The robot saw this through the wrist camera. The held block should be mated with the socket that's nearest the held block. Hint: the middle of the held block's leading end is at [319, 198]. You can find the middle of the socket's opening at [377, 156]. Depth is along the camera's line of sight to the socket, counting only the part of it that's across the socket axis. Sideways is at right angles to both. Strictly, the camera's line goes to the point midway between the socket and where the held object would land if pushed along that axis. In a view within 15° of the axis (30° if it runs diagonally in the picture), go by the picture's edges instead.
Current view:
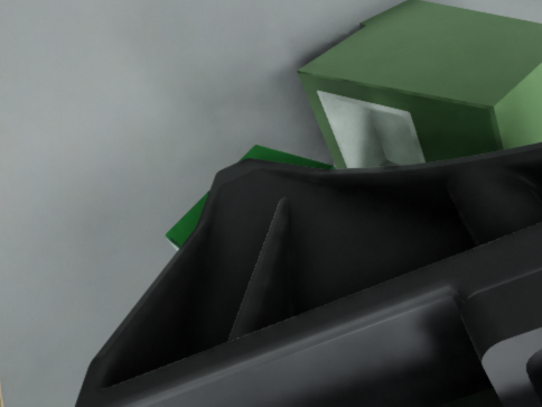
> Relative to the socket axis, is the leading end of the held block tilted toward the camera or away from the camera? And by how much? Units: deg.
Away, 1°

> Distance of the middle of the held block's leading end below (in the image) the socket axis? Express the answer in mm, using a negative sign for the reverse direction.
-1.5

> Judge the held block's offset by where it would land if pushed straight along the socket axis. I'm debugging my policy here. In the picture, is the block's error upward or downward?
Upward

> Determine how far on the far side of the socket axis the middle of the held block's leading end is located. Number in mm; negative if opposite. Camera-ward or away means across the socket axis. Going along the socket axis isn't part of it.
3.2

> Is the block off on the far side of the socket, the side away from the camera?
Yes

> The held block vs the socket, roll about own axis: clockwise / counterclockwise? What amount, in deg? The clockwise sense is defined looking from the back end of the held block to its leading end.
Counterclockwise, 2°

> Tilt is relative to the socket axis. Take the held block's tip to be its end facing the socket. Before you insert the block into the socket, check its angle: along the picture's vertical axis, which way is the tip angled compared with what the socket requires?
Up

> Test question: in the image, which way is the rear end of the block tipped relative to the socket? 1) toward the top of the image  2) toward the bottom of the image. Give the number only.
2

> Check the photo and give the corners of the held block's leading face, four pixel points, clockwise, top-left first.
[255, 143], [334, 164], [391, 260], [309, 223]

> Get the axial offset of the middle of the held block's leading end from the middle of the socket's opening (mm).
23.3 mm

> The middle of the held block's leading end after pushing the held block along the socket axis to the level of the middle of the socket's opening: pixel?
[371, 156]
